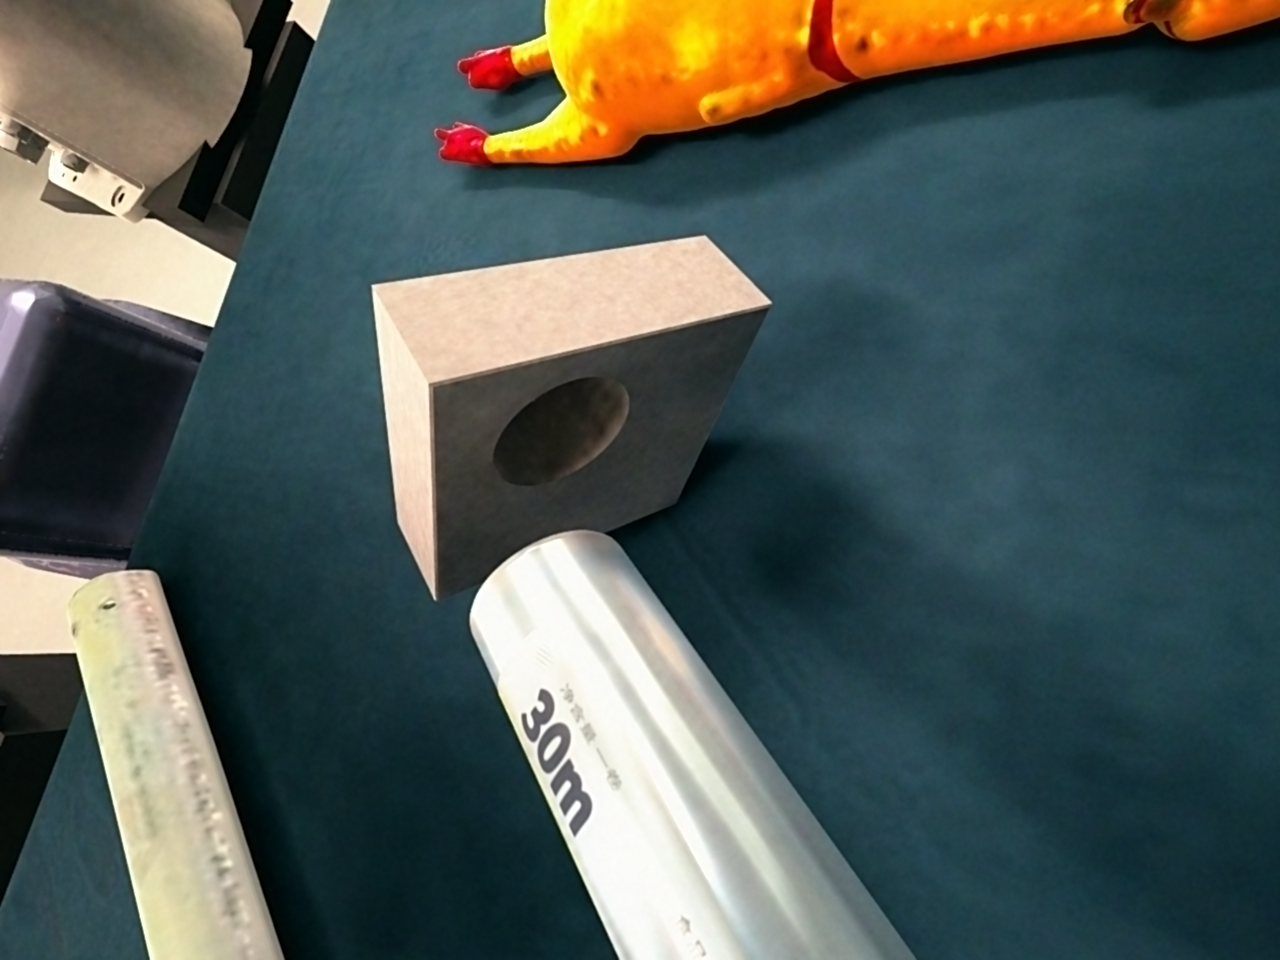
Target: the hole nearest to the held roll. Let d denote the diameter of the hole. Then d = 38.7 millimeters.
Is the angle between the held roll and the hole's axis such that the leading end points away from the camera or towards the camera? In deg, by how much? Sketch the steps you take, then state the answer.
If it were straight, the held roll would be seen about 69° from end-on
It's seen about 57° from end-on
Its tail end leans 69 - 57 = 12° towards the camera, so its leading end points away from the camera
So: Away, 12 degrees
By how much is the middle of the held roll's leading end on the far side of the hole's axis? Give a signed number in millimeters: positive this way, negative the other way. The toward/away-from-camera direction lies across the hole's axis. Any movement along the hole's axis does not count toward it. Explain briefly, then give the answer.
Leading end at (546, 586), hole at (563, 434)
Gap along the axis ≈ 32.0 mm
Pushed straight in, it lands at (487, 482)
Its miss has a component of 1.6 px away from the camera
Scale that way ≈ 2.13 px/mm
Offset = 1.6 / 2.13 = 0.8 mm
So: 0.8
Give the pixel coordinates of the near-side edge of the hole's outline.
(544, 392)
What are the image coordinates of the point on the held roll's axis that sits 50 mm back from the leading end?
(663, 786)
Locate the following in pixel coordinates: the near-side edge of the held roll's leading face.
(515, 548)
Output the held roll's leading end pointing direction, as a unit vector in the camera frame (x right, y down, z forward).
[-0.51, -0.63, 0.59]
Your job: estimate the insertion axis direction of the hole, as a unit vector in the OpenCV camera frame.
[-0.53, -0.74, 0.42]
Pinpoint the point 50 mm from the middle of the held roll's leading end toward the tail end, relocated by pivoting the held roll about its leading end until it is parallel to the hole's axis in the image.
(666, 793)
